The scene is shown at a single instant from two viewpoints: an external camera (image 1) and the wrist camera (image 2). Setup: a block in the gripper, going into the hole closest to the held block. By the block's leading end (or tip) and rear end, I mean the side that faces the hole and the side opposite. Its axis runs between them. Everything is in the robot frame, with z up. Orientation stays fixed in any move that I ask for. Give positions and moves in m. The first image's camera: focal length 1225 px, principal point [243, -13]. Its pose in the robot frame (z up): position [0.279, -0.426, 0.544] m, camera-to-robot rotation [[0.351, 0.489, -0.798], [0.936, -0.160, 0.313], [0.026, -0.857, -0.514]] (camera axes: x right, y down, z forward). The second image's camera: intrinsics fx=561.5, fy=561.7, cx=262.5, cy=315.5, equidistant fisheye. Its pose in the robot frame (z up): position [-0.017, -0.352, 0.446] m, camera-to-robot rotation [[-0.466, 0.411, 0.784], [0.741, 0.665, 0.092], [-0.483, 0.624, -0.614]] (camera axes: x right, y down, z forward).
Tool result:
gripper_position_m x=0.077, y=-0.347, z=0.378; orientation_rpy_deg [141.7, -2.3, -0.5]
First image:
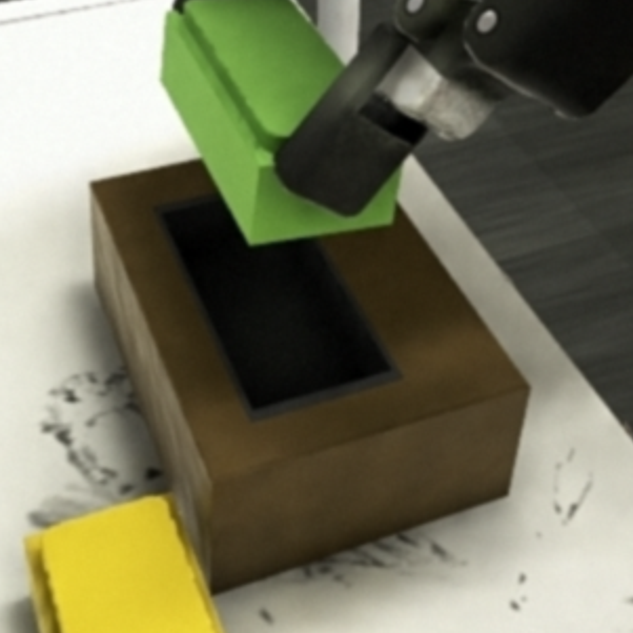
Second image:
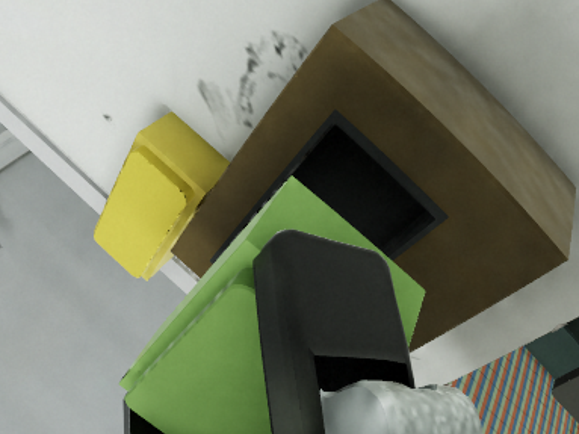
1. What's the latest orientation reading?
[141.7, -2.3, -0.5]

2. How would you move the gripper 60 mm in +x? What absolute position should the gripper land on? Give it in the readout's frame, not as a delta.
x=0.137, y=-0.347, z=0.378

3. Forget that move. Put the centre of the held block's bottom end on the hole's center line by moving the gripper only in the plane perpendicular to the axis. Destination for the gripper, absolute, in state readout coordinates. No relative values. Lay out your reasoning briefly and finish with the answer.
Now at x=0.077, y=-0.347, z=0.378
Move by x=0.008, y=-0.002, z=0.000
x: 0.077 + 0.008 = 0.085
y: -0.347 - 0.002 = -0.349
z: 0.378 + 0.000 = 0.378
So: x=0.085, y=-0.349, z=0.378
